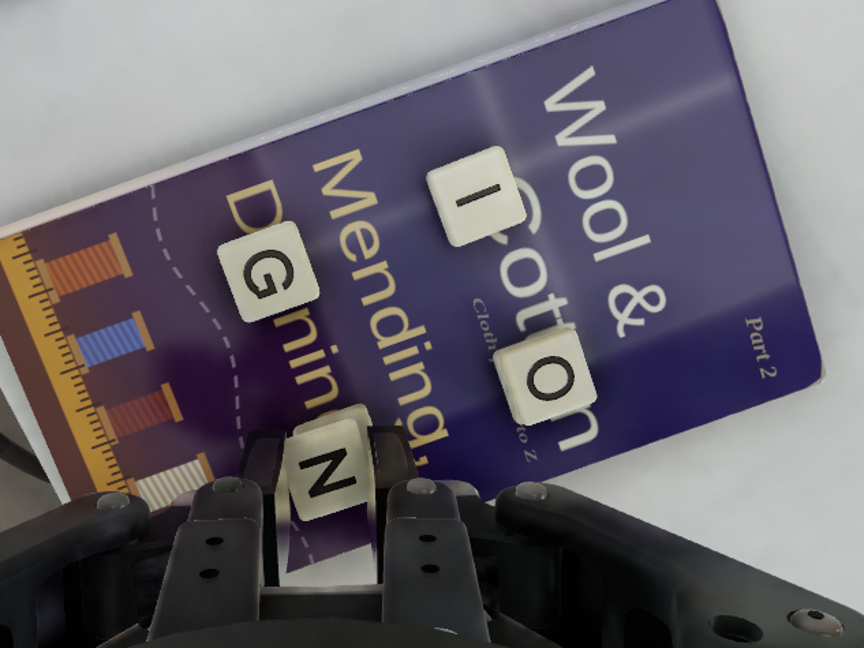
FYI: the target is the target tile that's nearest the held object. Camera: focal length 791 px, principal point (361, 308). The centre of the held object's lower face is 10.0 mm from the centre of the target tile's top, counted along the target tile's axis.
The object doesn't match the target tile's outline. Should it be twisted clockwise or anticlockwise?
anticlockwise
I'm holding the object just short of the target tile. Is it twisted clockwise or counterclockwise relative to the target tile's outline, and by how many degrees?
Clockwise, 2 degrees.
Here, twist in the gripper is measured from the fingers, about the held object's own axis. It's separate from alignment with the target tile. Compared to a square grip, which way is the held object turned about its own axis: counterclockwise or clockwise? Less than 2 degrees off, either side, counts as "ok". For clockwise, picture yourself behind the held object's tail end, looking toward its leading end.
counterclockwise
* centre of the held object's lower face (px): (327, 466)
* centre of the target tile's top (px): (341, 454)
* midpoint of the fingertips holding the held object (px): (329, 472)
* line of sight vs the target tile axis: 18 degrees
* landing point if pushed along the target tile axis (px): (327, 453)
